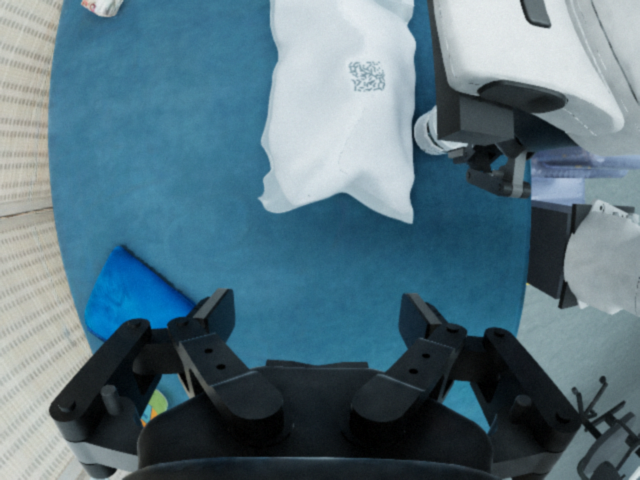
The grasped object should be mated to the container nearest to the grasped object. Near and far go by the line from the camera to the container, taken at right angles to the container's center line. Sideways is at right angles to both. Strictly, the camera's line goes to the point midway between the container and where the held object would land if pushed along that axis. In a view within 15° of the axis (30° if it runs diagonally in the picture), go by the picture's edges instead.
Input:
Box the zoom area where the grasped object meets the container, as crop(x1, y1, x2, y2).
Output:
crop(410, 80, 520, 190)
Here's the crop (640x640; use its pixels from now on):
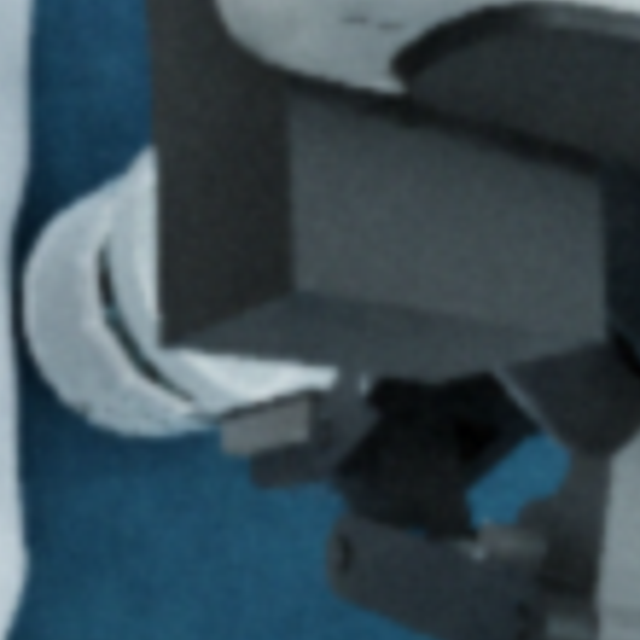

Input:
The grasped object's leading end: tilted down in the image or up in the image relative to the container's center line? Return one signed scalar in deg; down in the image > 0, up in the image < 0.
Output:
+3.0

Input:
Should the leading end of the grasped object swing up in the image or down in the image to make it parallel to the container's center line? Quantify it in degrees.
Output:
3.0° up

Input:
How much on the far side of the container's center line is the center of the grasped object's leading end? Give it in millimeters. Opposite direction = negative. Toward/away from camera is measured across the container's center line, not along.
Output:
-3
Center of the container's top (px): [206, 288]
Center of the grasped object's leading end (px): [255, 265]
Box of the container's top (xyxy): [92, 166, 314, 412]
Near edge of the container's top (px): [99, 327]
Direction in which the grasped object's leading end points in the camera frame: [0.05, -0.17, 0.98]

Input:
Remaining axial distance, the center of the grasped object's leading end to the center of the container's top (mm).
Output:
Unclear from this far: about 5 to 39 mm. A closer look would help.
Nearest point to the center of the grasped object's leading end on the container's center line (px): [271, 265]
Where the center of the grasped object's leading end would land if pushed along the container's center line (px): [191, 289]
